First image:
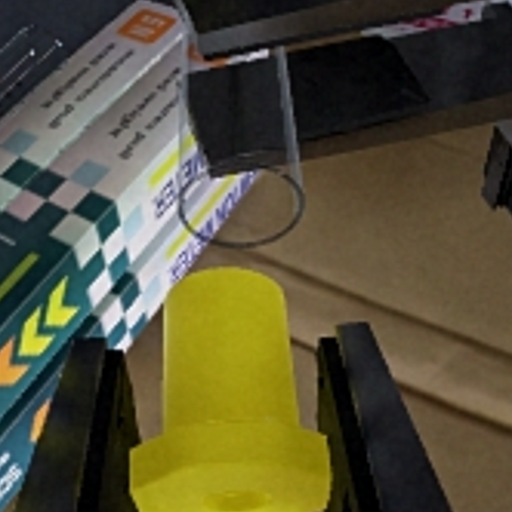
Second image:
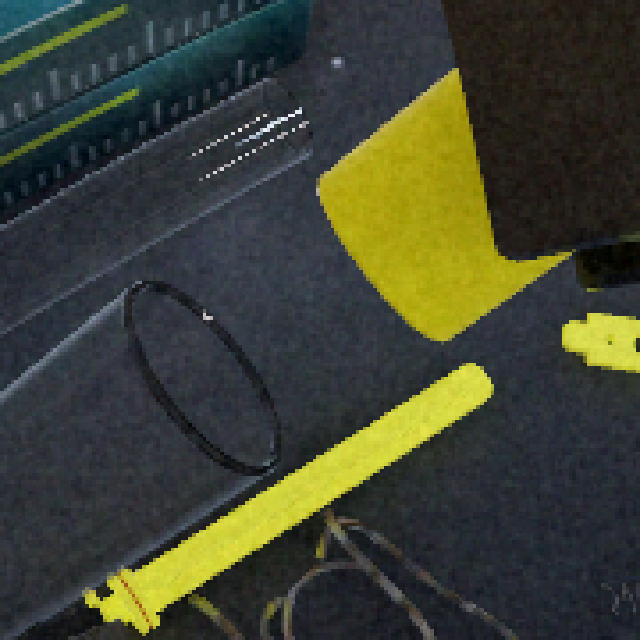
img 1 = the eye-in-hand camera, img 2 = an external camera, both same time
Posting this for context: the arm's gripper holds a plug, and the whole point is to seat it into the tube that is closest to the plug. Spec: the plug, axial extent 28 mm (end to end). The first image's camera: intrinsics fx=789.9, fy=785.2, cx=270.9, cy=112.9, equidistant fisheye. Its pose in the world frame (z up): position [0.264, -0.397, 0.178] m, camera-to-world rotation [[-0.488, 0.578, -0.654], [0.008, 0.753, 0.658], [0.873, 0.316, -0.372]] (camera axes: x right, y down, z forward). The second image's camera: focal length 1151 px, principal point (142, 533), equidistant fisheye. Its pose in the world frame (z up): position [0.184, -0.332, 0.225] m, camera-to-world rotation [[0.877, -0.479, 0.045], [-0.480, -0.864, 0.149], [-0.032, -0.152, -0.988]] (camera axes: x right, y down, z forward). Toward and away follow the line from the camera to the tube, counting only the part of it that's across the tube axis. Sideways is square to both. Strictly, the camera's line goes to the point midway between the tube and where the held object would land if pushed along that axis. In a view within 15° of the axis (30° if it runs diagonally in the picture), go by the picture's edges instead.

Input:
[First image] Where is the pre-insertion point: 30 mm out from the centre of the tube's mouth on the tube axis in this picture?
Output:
(251, 388)

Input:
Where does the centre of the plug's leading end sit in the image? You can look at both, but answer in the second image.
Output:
(382, 260)

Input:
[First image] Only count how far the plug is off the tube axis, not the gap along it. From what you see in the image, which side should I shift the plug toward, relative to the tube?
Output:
The right

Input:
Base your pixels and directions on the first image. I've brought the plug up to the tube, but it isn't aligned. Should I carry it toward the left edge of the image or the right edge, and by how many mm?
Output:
The right edge, 3 mm

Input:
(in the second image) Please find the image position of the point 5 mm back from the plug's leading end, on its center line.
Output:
(432, 222)

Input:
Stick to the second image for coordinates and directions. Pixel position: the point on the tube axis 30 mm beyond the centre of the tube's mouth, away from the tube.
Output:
(516, 152)

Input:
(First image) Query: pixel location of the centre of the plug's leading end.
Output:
(224, 300)

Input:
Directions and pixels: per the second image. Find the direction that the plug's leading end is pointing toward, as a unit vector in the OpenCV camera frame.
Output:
[-0.70, 0.51, 0.51]

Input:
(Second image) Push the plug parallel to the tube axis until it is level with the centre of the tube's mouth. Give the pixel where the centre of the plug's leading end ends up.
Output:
(225, 373)

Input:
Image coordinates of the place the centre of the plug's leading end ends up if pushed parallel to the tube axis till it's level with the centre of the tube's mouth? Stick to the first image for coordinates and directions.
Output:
(221, 210)

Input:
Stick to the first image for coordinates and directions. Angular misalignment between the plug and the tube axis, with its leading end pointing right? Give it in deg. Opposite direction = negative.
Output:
-0.8

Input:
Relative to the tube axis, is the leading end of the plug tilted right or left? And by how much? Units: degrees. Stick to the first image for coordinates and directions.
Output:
Left, 0.8°

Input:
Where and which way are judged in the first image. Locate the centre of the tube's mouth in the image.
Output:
(241, 209)

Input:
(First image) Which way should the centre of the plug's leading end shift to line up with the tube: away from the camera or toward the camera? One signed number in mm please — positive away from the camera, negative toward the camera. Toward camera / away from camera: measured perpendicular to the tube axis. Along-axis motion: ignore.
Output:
0

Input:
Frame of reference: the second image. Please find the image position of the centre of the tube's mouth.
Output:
(209, 373)
